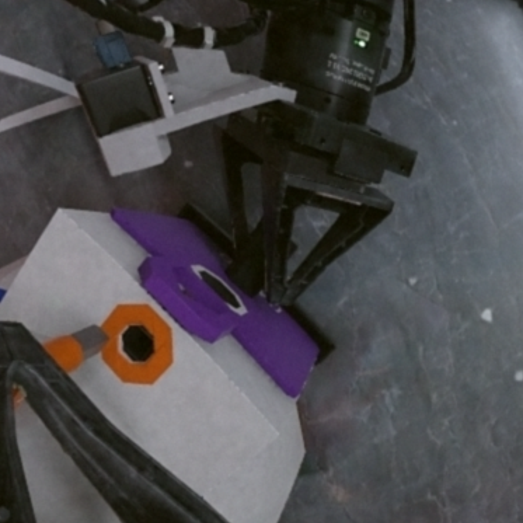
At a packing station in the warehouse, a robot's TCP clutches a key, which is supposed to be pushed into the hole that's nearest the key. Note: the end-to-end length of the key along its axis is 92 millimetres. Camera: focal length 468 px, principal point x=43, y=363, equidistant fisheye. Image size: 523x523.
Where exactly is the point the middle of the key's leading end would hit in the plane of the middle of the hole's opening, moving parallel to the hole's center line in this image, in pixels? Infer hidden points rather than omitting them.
x=120, y=330
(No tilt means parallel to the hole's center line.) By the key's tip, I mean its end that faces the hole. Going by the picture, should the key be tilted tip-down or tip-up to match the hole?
tip-down
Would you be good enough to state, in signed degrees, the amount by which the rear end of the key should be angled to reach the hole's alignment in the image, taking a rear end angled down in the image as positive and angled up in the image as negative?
-5°
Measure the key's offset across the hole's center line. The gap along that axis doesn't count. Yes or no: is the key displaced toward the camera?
No
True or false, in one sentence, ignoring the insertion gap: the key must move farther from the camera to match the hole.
False, it must not move farther from the camera.
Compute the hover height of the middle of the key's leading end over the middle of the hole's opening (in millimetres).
15.6
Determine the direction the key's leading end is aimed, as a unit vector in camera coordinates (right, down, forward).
[0.60, -0.29, 0.75]
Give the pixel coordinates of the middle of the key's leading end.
x=100, y=336
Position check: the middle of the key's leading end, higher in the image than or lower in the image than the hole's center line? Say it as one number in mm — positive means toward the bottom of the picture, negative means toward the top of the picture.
-7.2
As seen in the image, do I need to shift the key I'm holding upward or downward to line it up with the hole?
downward
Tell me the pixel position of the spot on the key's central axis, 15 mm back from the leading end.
x=78, y=347
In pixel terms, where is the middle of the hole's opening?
x=135, y=344
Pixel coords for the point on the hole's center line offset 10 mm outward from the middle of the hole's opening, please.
x=123, y=349
